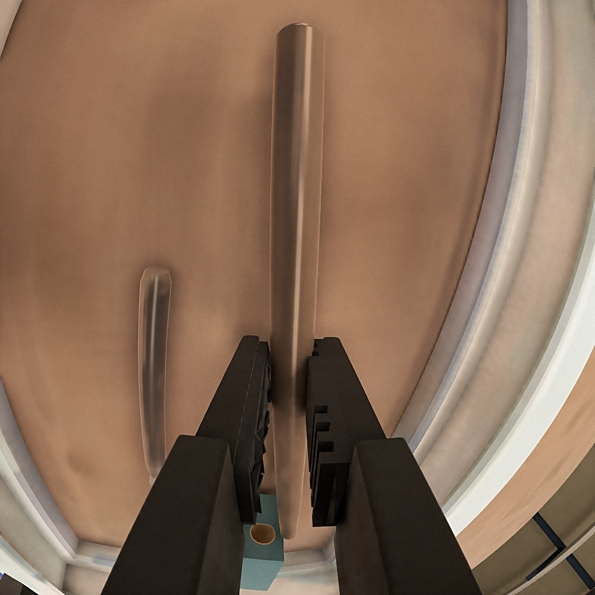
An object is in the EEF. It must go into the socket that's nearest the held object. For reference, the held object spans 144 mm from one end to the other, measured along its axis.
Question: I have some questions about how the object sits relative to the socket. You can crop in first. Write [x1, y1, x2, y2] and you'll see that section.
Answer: [220, 460, 340, 580]
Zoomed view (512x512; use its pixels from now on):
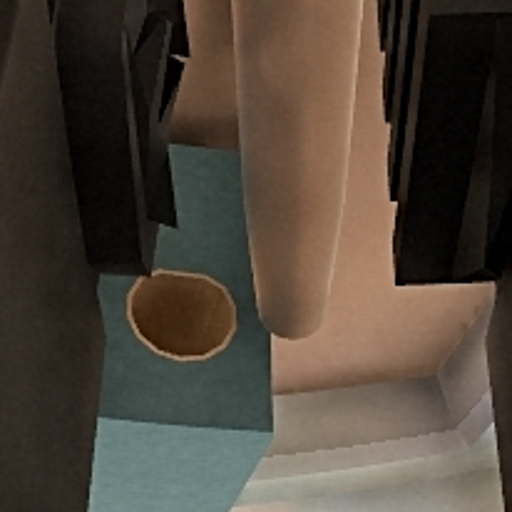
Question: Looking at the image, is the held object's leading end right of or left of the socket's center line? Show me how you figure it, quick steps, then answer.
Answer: Leading end at (291, 318), socket at (180, 313)
Gap along the axis ≈ 3.0 mm
Pushed straight in, it lands at (284, 332)
Its miss has a component of 103.7 px right
Scale that way ≈ 11.56 px/mm
Offset = 103.7 / 11.56 = 9.0 mm
Answer: Right
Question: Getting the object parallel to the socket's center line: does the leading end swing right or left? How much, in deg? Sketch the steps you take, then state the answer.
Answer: Leading end at (291, 318)
30 mm back along its center line: (294, 130)
If it were straight, that would be at (376, 138)
The difference has a component of 79.4 px left
At about 14.28 px/mm, that's 79.4 / 14.28 = 5.6 mm
Its rear end leans asin(5.6 / 30) = 11° that way, so its leading end points right
Answer: 11 degrees left
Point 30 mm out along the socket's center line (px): (239, 137)
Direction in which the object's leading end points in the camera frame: [-0.03, 0.95, 0.32]
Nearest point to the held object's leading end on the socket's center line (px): (185, 298)
